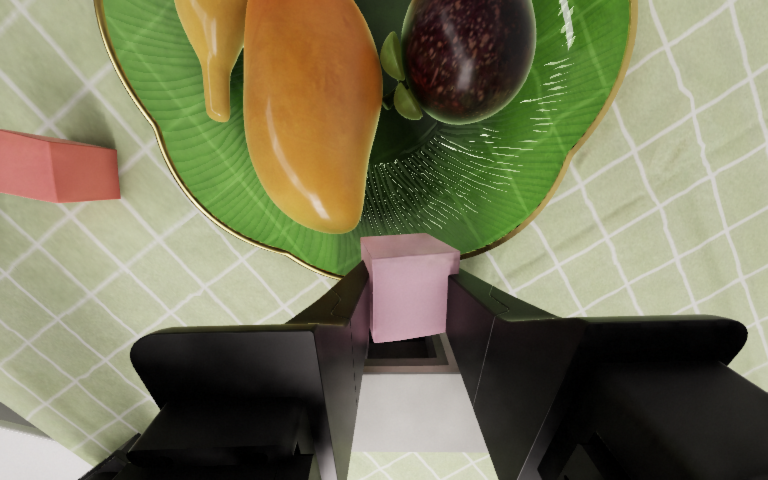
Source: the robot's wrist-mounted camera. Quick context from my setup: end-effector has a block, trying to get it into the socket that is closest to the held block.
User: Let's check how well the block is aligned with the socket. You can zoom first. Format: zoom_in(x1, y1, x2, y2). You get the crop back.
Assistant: zoom_in(220, 190, 510, 480)
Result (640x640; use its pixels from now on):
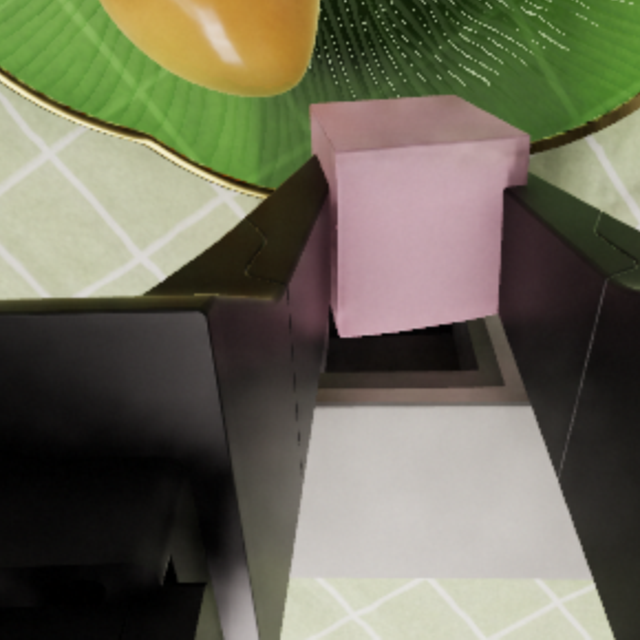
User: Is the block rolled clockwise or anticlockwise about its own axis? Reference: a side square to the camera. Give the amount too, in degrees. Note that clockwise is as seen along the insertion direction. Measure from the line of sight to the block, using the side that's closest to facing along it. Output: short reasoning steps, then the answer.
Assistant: Across its leading end, its midline runs from [325, 285] to [479, 265]
Square to the camera, that would run from [325, 272] to [486, 277]
So it's rolled about 16° anticlockwise
Answer: 16° anticlockwise
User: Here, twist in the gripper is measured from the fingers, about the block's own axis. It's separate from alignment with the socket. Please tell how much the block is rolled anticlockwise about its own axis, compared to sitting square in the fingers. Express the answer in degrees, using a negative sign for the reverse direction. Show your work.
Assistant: Across its leading end, its midline runs from [325, 285] to [479, 265]
Square in the fingers, that would run from [324, 277] to [484, 272]
So it's rolled about 9° anticlockwise
Answer: 9
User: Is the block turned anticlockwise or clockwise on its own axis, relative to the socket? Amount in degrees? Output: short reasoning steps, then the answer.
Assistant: Across its leading end, its midline runs from [325, 285] to [479, 265]
Matched to the socket, that would run from [325, 275] to [485, 275]
So it's rolled about 13° anticlockwise
Answer: 13° anticlockwise
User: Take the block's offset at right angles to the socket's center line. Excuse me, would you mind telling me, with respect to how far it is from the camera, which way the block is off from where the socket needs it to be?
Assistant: Too near the camera
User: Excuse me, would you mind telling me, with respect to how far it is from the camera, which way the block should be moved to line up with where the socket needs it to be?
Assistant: Farther from the camera
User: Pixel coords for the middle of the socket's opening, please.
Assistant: [392, 316]
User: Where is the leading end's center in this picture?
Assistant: [404, 275]
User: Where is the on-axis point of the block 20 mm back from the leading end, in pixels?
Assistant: [405, 184]
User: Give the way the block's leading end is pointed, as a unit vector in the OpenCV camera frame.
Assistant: [0.02, 0.97, 0.24]
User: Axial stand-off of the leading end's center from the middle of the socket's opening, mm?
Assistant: 18.3 mm
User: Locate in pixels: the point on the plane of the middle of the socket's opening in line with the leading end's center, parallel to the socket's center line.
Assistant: [405, 350]
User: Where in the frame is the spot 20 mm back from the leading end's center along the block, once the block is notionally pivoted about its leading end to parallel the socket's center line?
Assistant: [403, 184]
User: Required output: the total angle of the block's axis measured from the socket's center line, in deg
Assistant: 1
